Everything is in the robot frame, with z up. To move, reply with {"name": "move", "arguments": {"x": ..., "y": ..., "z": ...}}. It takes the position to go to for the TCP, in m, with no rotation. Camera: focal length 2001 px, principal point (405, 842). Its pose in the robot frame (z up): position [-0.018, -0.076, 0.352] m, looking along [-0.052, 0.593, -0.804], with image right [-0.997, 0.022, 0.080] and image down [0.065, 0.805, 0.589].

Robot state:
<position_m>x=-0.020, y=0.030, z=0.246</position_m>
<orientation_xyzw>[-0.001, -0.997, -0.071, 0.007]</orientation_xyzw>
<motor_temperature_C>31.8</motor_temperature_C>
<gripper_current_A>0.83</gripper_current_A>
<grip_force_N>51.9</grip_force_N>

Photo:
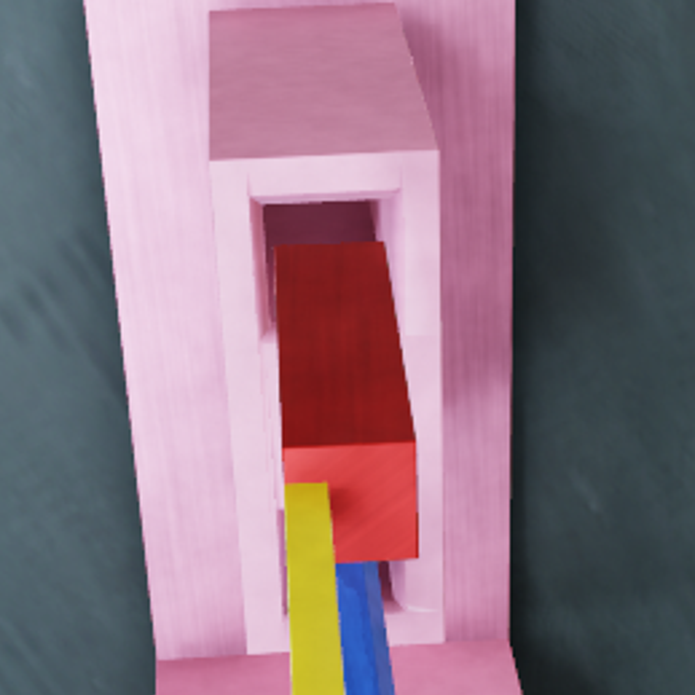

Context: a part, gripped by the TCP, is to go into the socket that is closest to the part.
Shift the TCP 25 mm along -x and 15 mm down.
{"name": "move", "arguments": {"x": -0.045, "y": 0.030, "z": 0.231}}

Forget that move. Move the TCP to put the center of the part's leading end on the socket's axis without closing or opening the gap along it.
{"name": "move", "arguments": {"x": -0.021, "y": 0.038, "z": 0.246}}
